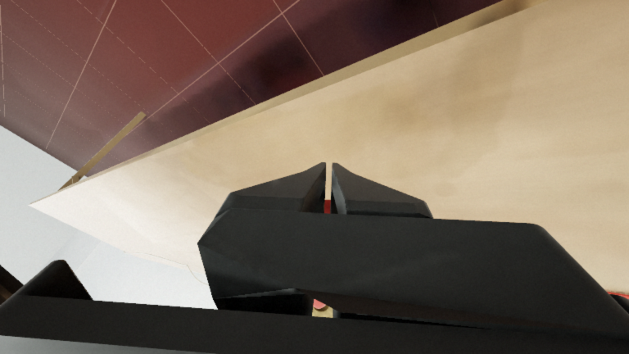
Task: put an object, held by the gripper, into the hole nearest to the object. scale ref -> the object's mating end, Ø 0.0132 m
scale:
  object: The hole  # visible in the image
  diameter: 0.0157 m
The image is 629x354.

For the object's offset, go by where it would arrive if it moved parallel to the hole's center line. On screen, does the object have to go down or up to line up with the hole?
Up

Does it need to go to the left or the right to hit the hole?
right

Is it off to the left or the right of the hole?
left

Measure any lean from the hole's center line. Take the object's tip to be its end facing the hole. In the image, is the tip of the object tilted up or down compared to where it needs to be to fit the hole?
down

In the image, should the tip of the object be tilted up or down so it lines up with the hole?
up
